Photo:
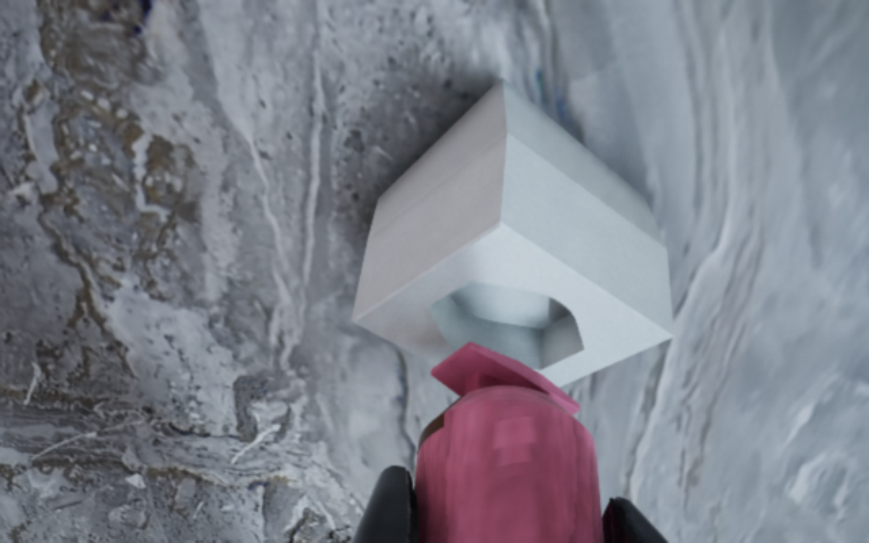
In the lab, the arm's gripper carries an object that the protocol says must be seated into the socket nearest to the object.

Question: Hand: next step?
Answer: Tilt the object's rear end 2.6 degrees to the left and 7.4 degrees away from the viewer, pivoting on its leading end. Then guide it straight in.
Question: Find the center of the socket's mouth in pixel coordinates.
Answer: (507, 328)
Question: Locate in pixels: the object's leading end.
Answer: (506, 382)
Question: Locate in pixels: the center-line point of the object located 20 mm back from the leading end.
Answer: (506, 470)
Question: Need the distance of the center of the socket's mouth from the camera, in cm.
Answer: 17.4 cm
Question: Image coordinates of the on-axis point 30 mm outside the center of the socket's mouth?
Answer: (499, 461)
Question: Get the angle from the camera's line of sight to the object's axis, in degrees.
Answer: 52.5 degrees
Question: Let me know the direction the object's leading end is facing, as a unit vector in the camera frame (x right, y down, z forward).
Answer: [0.07, -0.71, 0.71]
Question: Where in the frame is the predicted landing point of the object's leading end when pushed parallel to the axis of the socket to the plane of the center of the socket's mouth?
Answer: (510, 328)
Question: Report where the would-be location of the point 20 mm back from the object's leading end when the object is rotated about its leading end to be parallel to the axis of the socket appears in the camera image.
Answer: (500, 476)
